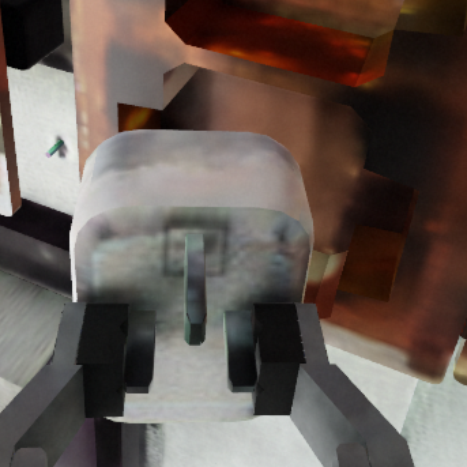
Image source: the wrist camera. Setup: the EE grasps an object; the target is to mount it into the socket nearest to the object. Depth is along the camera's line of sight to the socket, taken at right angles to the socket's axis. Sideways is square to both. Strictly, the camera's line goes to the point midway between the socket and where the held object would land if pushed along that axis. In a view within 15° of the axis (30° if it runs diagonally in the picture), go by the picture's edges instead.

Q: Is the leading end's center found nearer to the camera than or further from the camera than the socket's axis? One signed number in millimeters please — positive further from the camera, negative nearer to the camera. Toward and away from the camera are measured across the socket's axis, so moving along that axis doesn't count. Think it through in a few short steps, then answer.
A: Leading end at x=188, y=237, socket at x=250, y=199
Gap along the axis ≈ 21.4 mm
Pushed straight in, it lands at x=217, y=191
Its miss has a component of 9.7 px further from the camera
Scale that way ≈ 2.35 px/mm
Offset = 9.7 / 2.35 = 4.1 mm
Answer: +4.1

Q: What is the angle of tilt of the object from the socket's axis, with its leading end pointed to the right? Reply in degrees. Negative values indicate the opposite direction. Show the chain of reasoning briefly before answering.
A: Leading end at x=188, y=237
50 mm back along its center line: x=189, y=411
If it were straight, that would be at x=94, y=394
The difference has a component of 91.4 px to the right
At about 4.71 px/mm, that's 91.4 / 4.71 = 19.4 mm
Its back end leans asin(19.4 / 50) = 23° that way, so its leading end points to the left
Answer: -23

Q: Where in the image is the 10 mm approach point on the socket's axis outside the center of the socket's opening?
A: x=239, y=221
